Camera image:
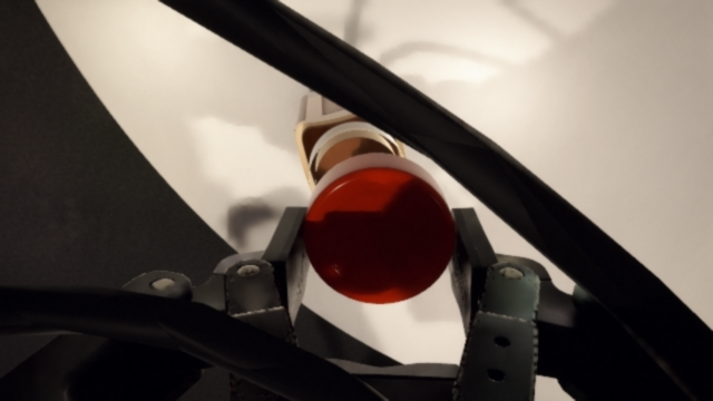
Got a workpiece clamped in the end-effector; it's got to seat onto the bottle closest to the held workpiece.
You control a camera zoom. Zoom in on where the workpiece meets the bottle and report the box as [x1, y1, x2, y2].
[210, 60, 480, 330]
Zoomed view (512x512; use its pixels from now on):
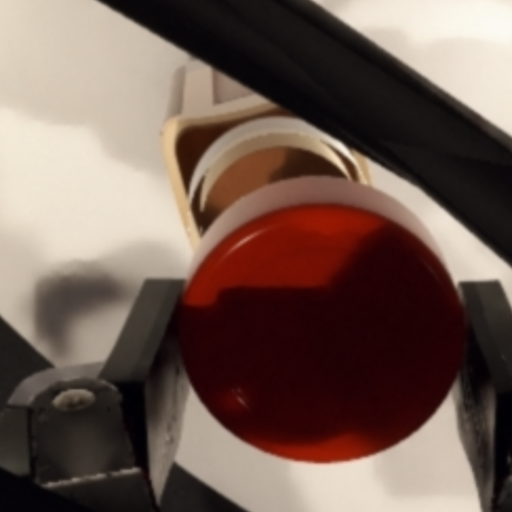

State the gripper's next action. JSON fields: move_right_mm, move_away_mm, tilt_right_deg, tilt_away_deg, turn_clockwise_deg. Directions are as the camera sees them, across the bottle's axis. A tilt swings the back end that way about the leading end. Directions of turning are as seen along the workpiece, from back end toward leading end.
{"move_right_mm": -3.0, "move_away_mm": -2.0, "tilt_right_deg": 5, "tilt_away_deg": 0, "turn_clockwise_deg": 0}

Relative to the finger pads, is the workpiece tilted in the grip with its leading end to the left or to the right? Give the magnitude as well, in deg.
2° left

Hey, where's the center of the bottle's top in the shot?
(283, 227)

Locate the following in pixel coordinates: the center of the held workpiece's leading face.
(318, 303)

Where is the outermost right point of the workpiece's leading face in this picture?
(451, 277)

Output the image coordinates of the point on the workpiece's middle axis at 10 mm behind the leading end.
(319, 330)

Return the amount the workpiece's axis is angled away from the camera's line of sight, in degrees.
24

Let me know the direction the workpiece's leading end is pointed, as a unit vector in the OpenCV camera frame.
[0.01, -0.37, 0.93]

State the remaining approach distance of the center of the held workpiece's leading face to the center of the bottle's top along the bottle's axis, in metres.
0.0359 m

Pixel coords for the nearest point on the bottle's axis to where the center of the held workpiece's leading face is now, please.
(298, 297)

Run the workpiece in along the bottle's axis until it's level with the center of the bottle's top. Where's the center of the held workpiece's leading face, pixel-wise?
(299, 233)
